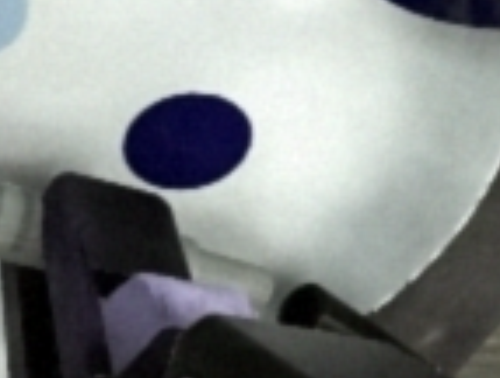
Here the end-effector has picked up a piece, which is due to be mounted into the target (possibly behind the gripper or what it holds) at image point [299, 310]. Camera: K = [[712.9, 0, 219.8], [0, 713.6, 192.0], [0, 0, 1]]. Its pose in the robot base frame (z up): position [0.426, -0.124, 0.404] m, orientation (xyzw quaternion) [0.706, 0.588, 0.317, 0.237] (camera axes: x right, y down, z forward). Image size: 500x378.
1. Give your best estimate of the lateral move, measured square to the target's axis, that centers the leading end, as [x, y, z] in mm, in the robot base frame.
[-3.0, 2.6, 4.3]
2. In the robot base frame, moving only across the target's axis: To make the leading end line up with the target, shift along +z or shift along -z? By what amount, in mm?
4 mm +z
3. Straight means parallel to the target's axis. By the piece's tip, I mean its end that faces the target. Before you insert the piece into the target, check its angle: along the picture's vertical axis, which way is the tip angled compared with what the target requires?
Up
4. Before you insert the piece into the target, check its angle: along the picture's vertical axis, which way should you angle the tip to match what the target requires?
Down
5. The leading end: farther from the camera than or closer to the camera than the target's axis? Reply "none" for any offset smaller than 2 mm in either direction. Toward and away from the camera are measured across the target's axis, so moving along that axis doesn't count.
Farther
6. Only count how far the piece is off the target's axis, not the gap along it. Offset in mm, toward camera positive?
-6 mm
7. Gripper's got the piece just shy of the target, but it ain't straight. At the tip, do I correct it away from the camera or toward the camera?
Toward
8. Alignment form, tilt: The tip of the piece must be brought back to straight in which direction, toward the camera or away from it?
The tip must be brought back 4.9° toward the camera.
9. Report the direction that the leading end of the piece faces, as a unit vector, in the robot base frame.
[0.67, 0.74, -0.05]
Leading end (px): (258, 287)
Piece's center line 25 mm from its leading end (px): (149, 259)
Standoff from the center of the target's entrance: 7 mm
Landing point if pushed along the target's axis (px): (281, 303)
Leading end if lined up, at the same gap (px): (275, 294)
